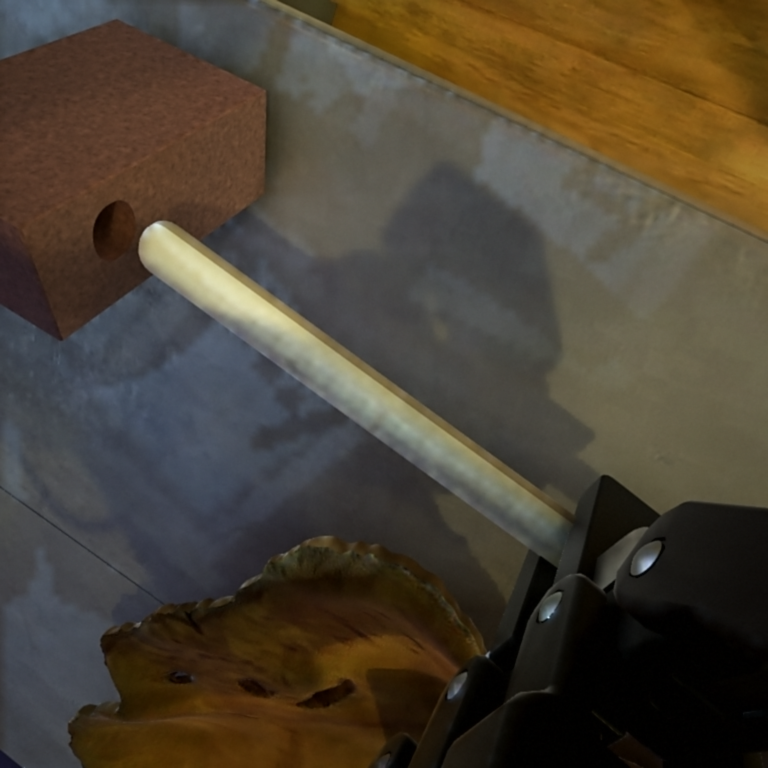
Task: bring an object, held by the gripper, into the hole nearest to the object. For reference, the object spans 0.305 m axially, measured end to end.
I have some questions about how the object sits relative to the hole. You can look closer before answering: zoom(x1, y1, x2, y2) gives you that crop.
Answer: zoom(0, 50, 350, 400)
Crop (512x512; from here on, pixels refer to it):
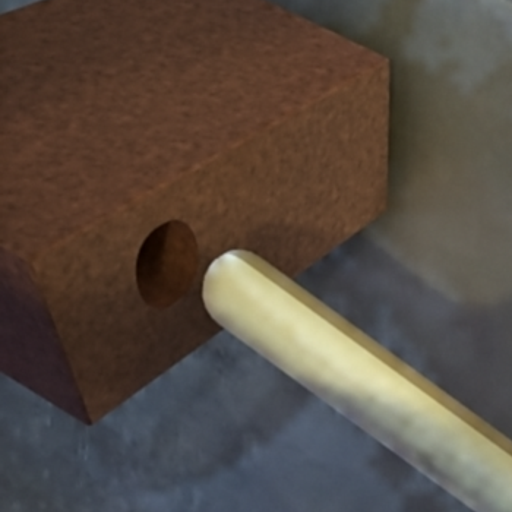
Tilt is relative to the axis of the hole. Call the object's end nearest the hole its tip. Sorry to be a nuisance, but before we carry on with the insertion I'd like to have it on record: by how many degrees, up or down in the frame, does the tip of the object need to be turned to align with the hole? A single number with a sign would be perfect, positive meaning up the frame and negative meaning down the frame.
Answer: -6°
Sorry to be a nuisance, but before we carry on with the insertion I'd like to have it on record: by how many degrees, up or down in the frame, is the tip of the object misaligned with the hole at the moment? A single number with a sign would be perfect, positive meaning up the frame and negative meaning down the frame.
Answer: +6°
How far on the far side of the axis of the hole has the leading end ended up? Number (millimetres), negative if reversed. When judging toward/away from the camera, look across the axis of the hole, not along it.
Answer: -5.8
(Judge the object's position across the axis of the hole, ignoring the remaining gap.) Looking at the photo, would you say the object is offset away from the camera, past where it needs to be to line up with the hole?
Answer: No
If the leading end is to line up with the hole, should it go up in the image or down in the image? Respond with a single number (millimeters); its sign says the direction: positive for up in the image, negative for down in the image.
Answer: -2.1
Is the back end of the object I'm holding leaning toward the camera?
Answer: No.
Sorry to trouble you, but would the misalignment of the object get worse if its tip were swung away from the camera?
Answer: No
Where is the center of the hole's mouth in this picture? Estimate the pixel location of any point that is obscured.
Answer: [168, 265]
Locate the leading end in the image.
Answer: [214, 273]
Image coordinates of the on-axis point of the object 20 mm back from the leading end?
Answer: [340, 362]
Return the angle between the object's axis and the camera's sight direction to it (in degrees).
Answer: 64
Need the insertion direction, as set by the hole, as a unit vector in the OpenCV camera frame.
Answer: [-0.86, -0.48, 0.18]
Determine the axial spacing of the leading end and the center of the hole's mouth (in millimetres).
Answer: 11.1
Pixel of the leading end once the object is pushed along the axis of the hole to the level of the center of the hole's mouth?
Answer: [149, 237]
